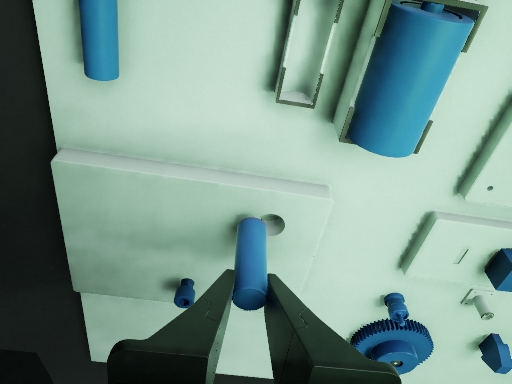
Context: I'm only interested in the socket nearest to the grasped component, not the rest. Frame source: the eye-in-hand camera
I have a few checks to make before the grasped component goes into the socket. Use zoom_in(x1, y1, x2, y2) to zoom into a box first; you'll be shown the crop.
zoom_in(180, 190, 350, 360)
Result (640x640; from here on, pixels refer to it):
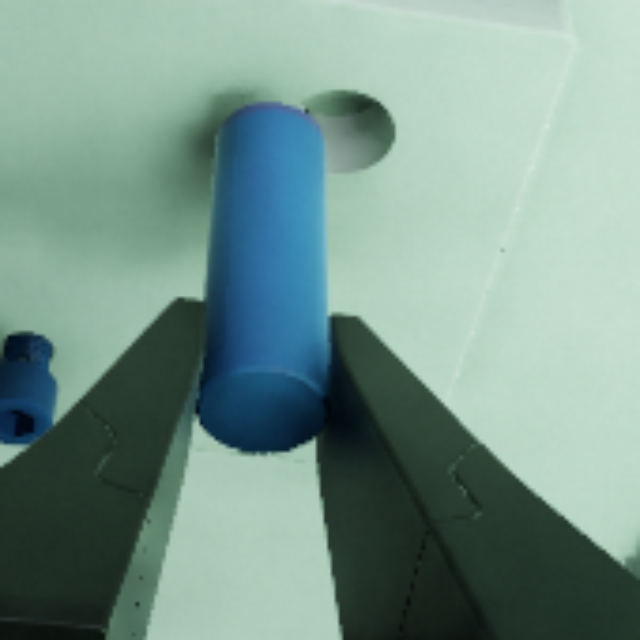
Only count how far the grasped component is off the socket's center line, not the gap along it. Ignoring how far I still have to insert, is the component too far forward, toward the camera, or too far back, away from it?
It's too far forward.
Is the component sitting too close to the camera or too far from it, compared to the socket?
Too close
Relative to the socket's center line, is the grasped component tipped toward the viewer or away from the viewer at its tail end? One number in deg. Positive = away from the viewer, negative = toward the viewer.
-1
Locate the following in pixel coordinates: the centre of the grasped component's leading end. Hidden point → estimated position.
(270, 142)
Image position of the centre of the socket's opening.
(339, 133)
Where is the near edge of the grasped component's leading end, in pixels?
(269, 99)
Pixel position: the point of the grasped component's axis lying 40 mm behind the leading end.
(264, 354)
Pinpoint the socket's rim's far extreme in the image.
(338, 174)
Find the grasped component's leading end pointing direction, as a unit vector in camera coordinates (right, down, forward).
[0.01, -0.58, 0.82]
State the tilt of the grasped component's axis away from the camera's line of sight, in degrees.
41 degrees
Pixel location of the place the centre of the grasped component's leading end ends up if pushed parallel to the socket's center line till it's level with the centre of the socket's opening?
(271, 109)
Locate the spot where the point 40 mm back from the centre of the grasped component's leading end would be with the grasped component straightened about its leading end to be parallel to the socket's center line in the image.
(263, 359)
